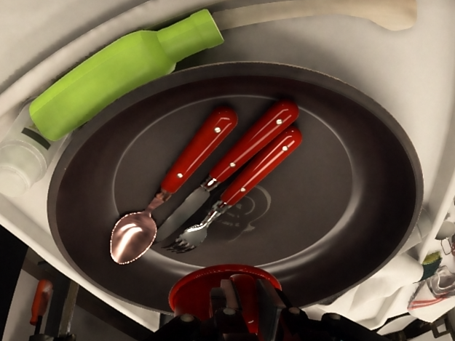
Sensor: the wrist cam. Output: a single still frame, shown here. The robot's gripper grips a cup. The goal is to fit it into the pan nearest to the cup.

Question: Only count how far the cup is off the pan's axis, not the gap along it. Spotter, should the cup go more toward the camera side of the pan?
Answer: Yes
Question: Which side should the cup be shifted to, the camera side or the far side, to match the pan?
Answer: The camera side, 14 mm.
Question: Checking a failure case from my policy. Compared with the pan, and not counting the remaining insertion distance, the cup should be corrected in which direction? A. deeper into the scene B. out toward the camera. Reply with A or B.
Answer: B
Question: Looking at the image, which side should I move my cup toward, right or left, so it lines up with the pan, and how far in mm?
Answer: Right, 15 mm
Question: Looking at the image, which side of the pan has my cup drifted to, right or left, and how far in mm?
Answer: Left, 15 mm
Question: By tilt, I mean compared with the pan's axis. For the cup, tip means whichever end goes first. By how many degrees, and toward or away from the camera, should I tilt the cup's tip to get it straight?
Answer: 6 degrees, toward the camera.
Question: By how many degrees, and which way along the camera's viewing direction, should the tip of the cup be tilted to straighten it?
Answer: 6° toward the camera
